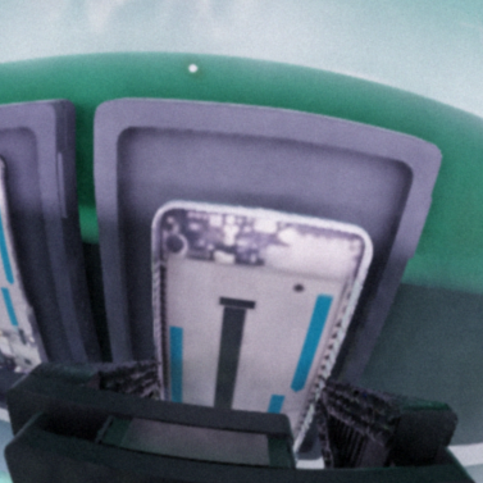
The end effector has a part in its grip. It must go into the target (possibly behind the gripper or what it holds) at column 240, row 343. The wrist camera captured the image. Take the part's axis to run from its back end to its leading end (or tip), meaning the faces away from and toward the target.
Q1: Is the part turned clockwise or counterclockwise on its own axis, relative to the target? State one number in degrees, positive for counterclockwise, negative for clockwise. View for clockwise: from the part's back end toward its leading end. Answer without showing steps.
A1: -1

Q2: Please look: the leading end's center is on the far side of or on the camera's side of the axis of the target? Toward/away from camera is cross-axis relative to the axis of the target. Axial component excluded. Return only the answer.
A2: camera's side

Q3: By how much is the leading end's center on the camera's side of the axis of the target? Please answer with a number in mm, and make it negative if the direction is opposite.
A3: +12.5

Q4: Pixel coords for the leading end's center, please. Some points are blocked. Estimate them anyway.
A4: (240, 378)

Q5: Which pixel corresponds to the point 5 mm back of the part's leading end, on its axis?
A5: (239, 386)

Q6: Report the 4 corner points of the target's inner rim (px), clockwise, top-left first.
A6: (114, 123), (417, 164), (310, 453), (141, 436)

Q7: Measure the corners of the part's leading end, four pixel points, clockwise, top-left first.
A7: (158, 194), (374, 224), (284, 468), (167, 454)

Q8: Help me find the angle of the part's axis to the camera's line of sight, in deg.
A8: 47

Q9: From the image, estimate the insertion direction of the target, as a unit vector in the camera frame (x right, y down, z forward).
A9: [0.03, -0.52, 0.85]

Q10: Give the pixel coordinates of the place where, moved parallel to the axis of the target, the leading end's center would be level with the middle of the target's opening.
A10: (243, 326)
